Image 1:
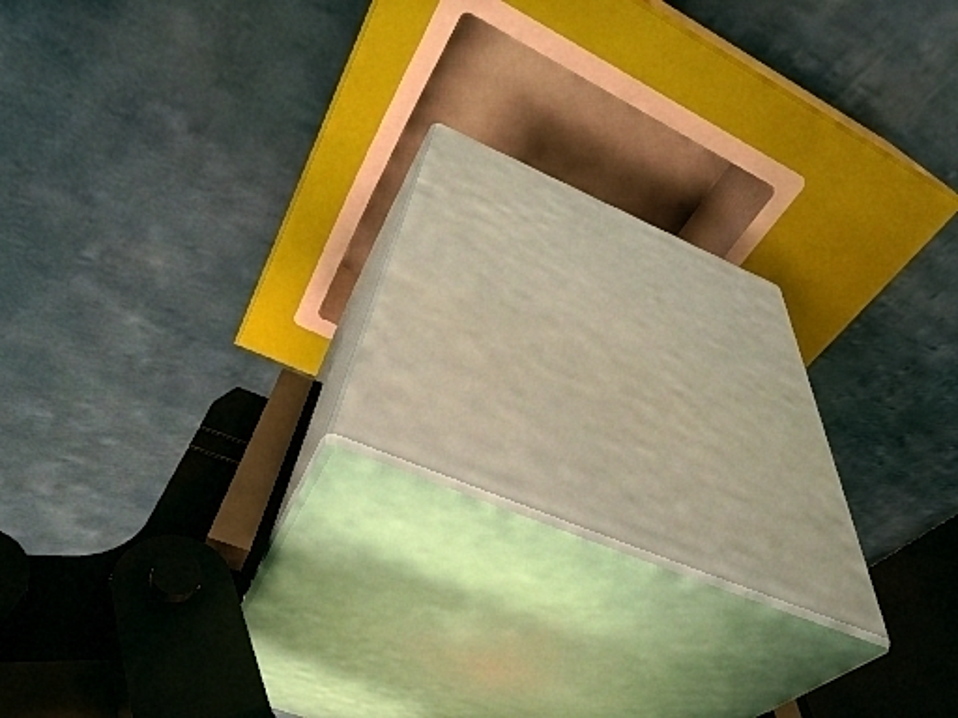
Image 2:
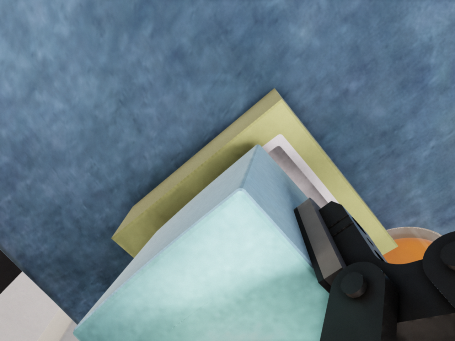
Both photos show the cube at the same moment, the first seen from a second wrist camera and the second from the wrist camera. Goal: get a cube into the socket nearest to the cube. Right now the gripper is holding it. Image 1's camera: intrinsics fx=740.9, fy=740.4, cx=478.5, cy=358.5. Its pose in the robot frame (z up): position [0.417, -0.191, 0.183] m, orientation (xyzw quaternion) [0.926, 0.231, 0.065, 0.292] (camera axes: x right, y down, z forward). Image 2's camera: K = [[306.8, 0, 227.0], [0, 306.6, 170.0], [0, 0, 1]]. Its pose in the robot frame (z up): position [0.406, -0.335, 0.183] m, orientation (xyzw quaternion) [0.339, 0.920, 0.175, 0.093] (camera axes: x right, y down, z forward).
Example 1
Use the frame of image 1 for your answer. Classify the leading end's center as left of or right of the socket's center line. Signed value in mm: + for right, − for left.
-3.4
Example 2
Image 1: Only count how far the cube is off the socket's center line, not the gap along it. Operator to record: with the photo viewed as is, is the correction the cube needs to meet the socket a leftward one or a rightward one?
Rightward
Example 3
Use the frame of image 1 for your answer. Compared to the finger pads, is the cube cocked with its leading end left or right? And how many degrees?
0°
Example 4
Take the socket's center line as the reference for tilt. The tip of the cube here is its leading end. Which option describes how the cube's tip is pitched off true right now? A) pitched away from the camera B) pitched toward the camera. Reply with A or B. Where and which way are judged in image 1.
B
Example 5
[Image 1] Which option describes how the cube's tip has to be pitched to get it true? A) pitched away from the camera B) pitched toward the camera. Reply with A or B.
A
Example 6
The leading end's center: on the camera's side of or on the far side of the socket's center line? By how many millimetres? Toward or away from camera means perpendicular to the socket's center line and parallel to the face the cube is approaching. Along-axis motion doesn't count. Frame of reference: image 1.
far side, 10.0 mm
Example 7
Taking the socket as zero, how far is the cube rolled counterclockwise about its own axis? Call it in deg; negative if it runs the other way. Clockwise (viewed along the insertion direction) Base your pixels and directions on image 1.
2
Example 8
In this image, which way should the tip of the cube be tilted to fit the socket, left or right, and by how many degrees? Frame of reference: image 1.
Left, 6 degrees
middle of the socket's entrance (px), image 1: [532, 256]
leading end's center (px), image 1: [522, 339]
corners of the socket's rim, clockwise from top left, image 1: [459, 6], [778, 189], [584, 432], [314, 316]
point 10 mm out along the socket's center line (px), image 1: [534, 279]
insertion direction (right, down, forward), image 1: [0.02, -0.57, 0.82]
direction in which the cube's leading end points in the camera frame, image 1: [0.10, -0.67, 0.73]
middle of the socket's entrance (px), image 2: [266, 232]
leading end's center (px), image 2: [252, 241]
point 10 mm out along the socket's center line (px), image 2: [268, 243]
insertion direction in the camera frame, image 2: [0.05, -0.38, 0.92]
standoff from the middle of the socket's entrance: 17.0 mm
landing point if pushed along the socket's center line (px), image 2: [251, 223]
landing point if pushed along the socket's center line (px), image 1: [520, 297]
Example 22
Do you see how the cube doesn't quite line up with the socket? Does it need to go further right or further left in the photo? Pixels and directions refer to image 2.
It needs to go further right.
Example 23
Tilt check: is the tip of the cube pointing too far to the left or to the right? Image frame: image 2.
right
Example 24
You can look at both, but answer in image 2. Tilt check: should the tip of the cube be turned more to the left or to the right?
left
